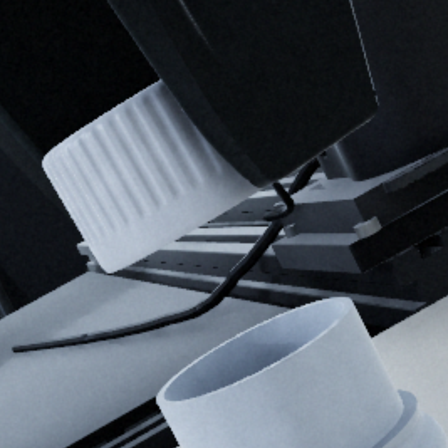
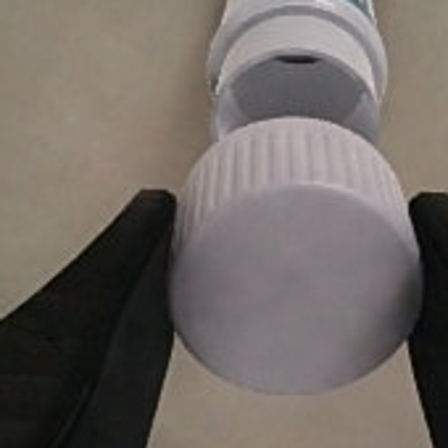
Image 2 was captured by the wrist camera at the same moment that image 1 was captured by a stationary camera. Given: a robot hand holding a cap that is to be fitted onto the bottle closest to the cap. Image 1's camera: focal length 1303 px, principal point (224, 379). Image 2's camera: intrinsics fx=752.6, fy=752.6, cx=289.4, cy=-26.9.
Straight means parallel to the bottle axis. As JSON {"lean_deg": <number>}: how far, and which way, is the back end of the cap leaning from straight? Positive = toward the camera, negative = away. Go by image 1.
{"lean_deg": -2.5}
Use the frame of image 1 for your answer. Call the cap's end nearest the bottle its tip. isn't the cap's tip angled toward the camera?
yes
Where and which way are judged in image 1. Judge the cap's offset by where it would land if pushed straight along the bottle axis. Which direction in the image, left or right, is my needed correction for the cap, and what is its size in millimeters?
Left, 5 mm
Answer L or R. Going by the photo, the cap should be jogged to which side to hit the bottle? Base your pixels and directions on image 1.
L
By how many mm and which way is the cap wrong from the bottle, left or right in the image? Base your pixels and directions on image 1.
5 mm right
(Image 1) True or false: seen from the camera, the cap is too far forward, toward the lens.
False
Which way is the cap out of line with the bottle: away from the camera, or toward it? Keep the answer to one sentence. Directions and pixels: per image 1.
It is out of line away from the camera.
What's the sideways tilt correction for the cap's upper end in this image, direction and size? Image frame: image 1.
Right, 3.0°
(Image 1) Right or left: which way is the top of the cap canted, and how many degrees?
Left, 3.0 degrees
